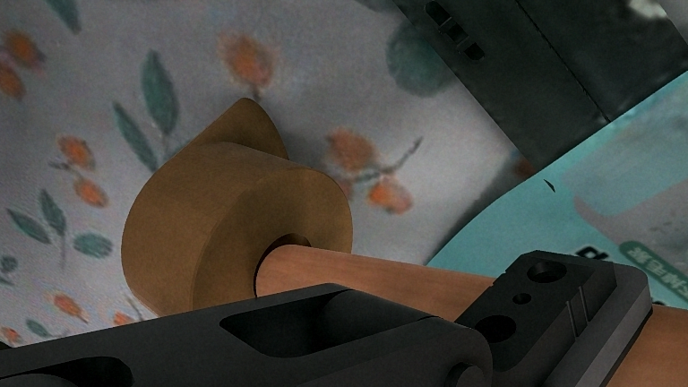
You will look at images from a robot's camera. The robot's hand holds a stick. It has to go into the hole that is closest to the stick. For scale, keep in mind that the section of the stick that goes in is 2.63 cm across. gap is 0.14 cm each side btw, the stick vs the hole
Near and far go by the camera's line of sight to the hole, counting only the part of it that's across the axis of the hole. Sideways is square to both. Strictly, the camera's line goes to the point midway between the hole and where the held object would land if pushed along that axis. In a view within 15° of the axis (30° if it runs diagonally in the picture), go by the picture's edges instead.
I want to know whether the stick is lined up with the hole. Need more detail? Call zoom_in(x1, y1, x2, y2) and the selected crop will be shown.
zoom_in(160, 170, 340, 350)
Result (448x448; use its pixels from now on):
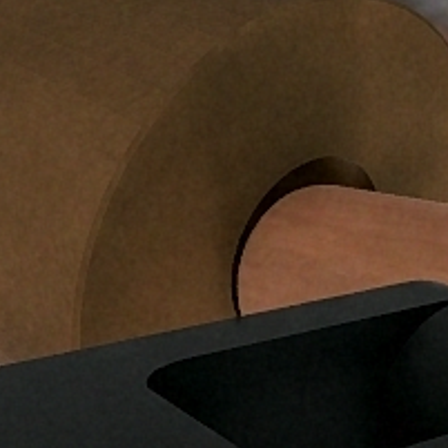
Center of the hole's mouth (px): [309, 250]
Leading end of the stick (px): [307, 272]
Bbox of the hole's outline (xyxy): [231, 156, 379, 343]
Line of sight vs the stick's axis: 36°
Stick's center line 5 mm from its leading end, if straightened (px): [331, 285]
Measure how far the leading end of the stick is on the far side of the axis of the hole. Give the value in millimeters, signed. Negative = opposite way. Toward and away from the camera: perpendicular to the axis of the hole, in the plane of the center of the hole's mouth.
-1.6
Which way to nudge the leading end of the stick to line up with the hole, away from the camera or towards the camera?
Away
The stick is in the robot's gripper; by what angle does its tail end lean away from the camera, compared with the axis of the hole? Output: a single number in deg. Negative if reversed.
-15
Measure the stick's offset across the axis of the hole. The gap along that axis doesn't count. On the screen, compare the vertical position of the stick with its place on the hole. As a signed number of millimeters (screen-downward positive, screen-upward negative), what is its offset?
+2.9 mm
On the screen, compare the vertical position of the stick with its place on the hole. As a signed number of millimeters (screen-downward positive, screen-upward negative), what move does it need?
-2.9 mm
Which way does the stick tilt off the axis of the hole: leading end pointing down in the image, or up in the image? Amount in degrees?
Down, 8°
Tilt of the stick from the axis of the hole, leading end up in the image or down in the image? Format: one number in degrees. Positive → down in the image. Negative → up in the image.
8
